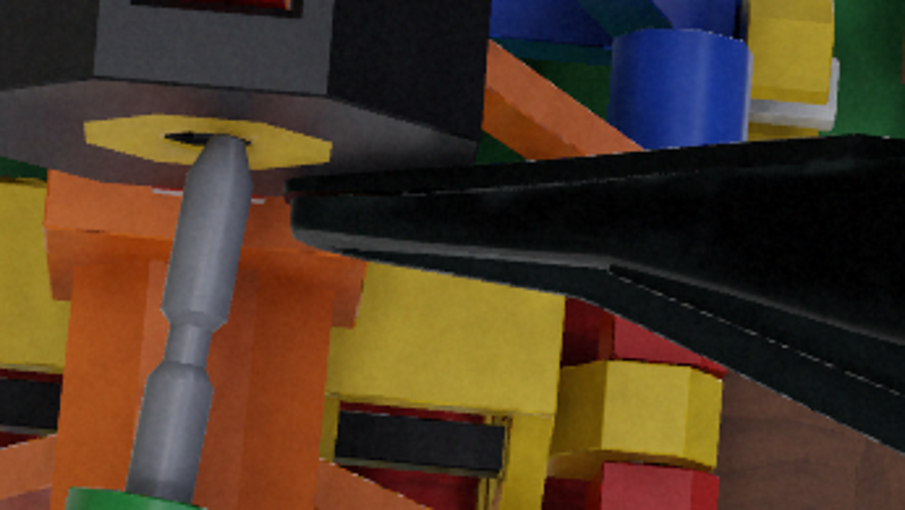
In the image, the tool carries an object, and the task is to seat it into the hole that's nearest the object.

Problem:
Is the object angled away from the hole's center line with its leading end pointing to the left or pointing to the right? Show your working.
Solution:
Leading end at (228,136)
30 mm back along its center line: (163,468)
If it were straight, that would be at (203,472)
The difference has a component of 40.2 px to the left
At about 11.46 px/mm, that's 40.2 / 11.46 = 3.5 mm
Its back end leans asin(3.5 / 30) = 7° that way, so its leading end points to the right
So: right

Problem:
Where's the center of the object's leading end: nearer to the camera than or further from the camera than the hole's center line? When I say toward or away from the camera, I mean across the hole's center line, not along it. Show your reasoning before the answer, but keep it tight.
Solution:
Leading end at (228,136), hole at (208,141)
Gap along the axis ≈ 0.8 mm
Pushed straight in, it lands at (229,127)
Its miss has a component of 15.3 px nearer to the camera
Scale that way ≈ 2.17 px/mm
Offset = 15.3 / 2.17 = 7.1 mm
So: nearer

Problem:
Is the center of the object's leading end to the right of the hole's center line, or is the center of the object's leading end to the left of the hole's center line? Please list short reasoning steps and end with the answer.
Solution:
Leading end at (228,136), hole at (208,141)
Gap along the axis ≈ 0.8 mm
Pushed straight in, it lands at (229,127)
Its miss has a component of 20.0 px to the right
Scale that way ≈ 11.26 px/mm
Offset = 20.0 / 11.26 = 1.8 mm
So: right

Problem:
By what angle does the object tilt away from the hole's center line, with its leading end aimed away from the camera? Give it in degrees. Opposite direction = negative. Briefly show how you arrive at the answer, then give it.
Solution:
If it were straight, the object would be seen about 79° from end-on
It's seen about 80° from end-on
Its back end leans 80 - 79 = 1° further from the camera, so its leading end points nearer to the camera
So: -1

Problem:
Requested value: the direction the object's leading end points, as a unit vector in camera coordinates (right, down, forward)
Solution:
[0.18, -0.97, 0.14]
